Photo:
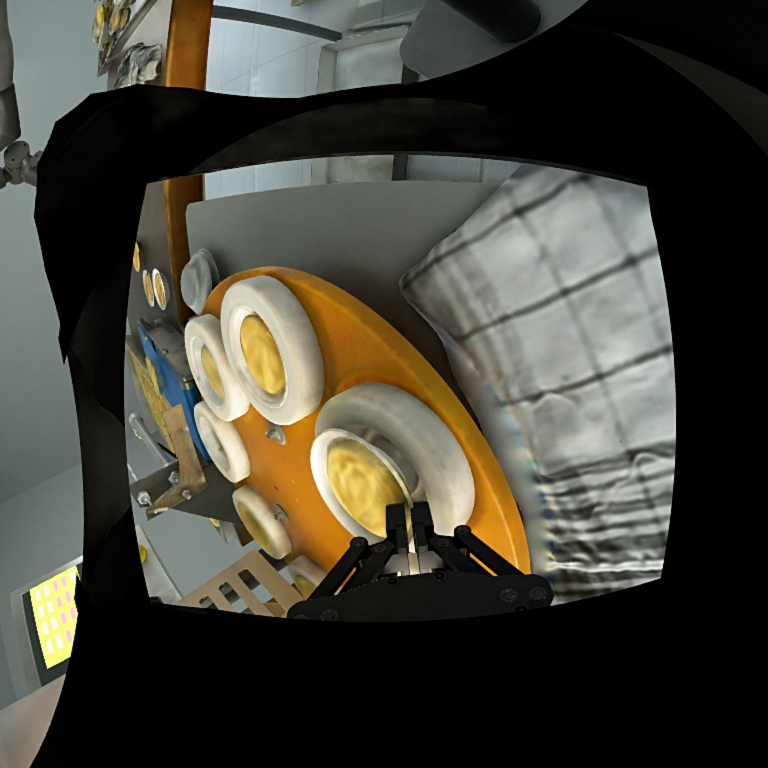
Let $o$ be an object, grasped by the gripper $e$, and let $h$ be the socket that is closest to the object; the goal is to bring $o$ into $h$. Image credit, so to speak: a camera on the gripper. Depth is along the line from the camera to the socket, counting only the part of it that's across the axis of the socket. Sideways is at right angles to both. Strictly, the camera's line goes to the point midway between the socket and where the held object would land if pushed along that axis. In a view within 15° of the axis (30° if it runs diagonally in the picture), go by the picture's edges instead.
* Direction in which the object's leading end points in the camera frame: [0.65, -0.34, 0.68]
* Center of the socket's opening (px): [376, 482]
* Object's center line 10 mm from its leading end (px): [363, 490]
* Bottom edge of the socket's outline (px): [415, 531]
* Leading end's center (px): [376, 481]

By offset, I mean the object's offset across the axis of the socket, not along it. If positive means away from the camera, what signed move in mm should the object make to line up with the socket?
+4.6 mm

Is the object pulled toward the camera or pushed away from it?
pulled
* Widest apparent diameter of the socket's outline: 127 px
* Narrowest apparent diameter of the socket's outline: 67 px
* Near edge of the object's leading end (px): [398, 464]
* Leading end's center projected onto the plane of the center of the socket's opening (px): [379, 478]
